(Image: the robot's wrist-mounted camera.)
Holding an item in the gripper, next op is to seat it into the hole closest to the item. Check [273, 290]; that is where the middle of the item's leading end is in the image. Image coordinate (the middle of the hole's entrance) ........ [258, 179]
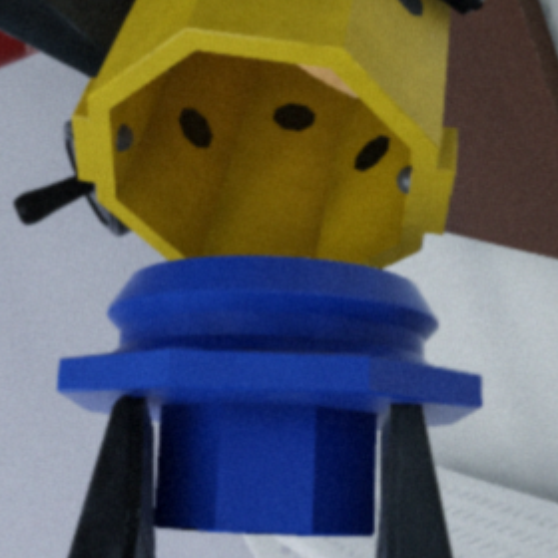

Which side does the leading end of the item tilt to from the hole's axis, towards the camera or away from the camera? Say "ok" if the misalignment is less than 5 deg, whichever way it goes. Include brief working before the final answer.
If it were straight, the item would be seen about 50° from end-on
It's seen about 78° from end-on
Its tail end leans 78 - 50 = 28° away from the camera, so its leading end points towards the camera
Final answer: Towards
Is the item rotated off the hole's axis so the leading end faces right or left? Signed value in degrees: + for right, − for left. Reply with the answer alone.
-11
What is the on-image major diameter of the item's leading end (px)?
303 px
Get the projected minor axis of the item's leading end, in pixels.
65 px
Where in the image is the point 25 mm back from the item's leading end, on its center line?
[265, 499]
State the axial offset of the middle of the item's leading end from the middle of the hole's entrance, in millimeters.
18.7 mm
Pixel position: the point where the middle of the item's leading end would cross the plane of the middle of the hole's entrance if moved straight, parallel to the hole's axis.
[298, 184]
